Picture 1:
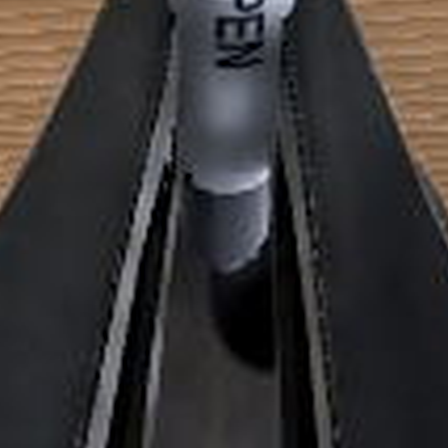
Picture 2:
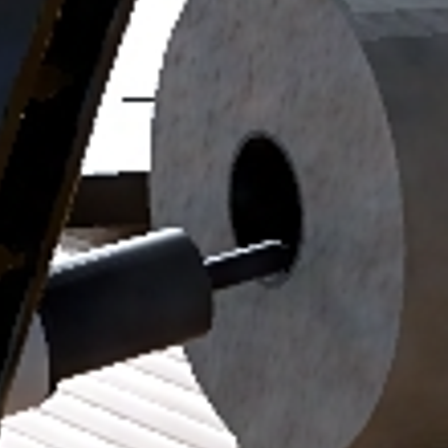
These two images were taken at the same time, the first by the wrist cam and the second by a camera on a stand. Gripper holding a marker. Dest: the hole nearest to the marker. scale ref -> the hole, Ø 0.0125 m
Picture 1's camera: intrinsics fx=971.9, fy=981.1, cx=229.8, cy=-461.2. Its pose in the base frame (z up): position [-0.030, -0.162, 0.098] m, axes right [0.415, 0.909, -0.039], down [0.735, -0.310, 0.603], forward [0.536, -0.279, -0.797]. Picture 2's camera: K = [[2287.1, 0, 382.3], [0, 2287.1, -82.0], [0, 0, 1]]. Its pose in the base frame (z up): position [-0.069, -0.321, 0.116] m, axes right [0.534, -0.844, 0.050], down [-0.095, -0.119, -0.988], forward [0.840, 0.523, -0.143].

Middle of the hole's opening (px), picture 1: (270, 295)
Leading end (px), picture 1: (223, 263)
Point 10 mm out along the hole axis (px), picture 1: (273, 262)
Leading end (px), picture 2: (287, 253)
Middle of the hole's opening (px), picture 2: (264, 208)
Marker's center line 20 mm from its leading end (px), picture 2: (69, 318)
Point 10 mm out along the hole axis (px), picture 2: (160, 220)
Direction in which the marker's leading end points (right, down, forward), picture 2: [0.84, -0.19, 0.50]
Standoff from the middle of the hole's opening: 0.6 mm
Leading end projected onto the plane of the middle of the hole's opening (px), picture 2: (293, 252)
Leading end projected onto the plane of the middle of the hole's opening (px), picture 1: (223, 265)

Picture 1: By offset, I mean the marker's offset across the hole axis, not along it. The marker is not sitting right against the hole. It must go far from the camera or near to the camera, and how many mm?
Near to the camera, by 2.2 mm.

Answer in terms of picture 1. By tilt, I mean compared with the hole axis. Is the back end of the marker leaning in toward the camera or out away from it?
away

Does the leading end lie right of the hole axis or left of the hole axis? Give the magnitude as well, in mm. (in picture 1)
Left, 5.3 mm

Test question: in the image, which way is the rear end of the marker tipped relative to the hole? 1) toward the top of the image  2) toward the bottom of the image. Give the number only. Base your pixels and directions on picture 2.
2

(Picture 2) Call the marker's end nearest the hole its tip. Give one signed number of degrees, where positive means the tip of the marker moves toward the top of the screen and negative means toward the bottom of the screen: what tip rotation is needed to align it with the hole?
-8
